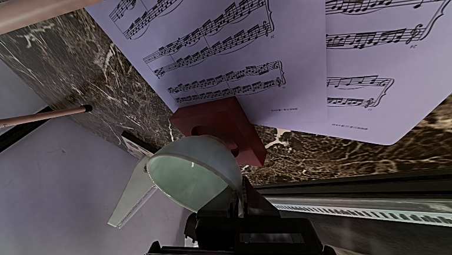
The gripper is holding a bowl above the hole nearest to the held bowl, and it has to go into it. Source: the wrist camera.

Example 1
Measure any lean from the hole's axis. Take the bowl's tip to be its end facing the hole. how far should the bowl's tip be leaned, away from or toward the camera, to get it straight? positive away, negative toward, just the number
-12°

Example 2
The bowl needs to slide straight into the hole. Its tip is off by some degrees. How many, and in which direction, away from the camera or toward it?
12 degrees, away from the camera.

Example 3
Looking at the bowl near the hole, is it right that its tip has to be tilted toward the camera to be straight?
Yes
